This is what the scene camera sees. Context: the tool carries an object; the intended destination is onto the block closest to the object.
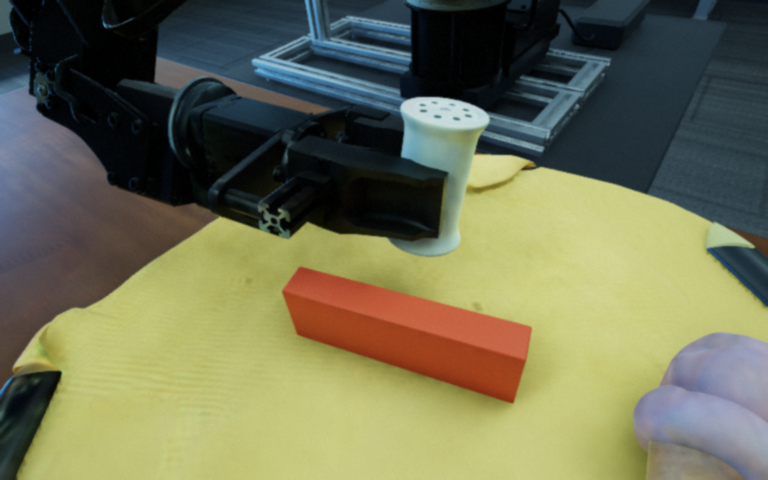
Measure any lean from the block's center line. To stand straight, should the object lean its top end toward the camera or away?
toward

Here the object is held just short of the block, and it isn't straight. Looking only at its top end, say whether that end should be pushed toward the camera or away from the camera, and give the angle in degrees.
Toward the camera, 8°

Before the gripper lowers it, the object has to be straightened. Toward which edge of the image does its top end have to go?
Left

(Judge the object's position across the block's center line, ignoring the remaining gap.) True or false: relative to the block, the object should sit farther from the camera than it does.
False

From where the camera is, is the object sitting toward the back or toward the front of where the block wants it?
back

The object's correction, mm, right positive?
-10 mm

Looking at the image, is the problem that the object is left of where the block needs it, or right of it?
It's right of it.

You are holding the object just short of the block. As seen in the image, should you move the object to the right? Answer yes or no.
No
